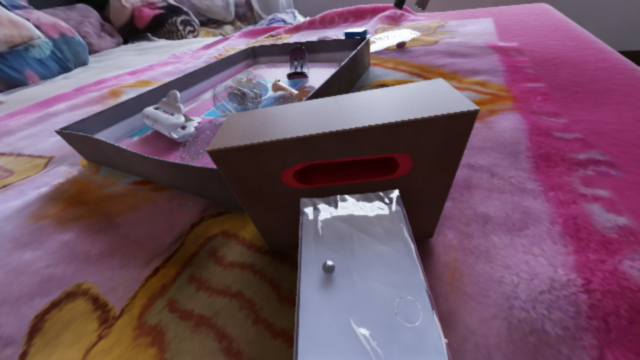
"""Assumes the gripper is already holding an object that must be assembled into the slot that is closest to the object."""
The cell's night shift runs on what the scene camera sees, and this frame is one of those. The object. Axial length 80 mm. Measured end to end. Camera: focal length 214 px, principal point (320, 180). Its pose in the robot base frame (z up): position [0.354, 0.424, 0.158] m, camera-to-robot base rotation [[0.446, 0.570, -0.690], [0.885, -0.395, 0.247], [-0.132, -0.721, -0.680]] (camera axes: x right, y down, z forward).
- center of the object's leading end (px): (348, 194)
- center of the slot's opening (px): (345, 171)
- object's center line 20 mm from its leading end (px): (354, 243)
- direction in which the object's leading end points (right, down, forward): [-0.01, -0.77, 0.64]
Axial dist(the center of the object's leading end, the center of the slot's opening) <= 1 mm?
no
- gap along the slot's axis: 5.6 mm
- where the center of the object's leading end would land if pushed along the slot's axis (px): (346, 184)
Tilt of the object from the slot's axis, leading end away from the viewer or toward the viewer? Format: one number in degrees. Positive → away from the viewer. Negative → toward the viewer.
-7
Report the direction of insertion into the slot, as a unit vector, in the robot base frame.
[-0.90, 0.44, 0.00]
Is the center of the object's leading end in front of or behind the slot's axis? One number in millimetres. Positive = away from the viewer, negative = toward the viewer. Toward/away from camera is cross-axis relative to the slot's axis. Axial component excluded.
7.1
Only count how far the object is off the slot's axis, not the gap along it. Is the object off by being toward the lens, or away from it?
Away from the lens, 7.1 mm.
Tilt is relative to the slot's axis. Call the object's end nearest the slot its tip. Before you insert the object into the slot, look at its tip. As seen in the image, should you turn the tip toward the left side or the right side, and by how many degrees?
The left side, 2 degrees
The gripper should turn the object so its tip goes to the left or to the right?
So the tip goes to the left.
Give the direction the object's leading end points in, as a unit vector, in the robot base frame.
[-0.88, 0.45, 0.13]
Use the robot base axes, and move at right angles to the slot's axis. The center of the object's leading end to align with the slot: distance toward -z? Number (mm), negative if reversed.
-7.1
